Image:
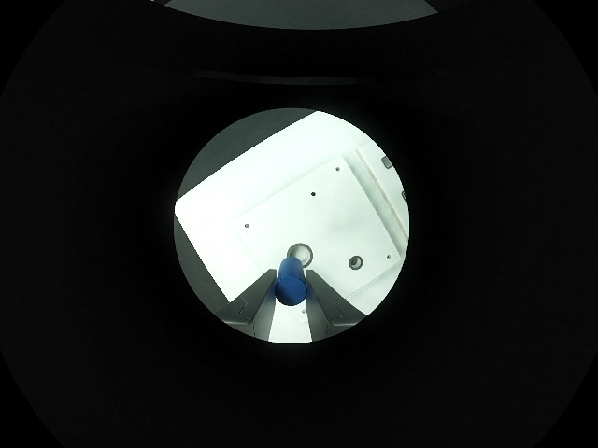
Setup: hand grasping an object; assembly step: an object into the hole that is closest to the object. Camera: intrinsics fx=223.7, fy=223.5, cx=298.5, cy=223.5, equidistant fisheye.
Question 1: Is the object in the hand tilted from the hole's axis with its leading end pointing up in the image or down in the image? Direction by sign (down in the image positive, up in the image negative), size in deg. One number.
-1
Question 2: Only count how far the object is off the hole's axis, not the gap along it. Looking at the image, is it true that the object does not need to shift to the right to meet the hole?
No
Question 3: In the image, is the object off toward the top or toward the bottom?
Bottom
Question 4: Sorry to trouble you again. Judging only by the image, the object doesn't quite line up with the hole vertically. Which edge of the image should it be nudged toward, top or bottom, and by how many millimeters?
Top, 2 mm
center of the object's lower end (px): [291, 267]
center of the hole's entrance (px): [299, 256]
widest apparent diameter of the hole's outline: 20 px
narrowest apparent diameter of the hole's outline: 20 px
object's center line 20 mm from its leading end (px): [291, 275]
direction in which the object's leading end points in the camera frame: [-0.03, -0.05, 1.00]
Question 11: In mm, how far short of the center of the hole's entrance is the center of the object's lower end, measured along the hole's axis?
Unclear from nearly end-on: roughly 28 to 48 mm. A look from the side would help.
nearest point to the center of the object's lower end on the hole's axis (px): [301, 264]
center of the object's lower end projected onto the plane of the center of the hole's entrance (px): [291, 258]
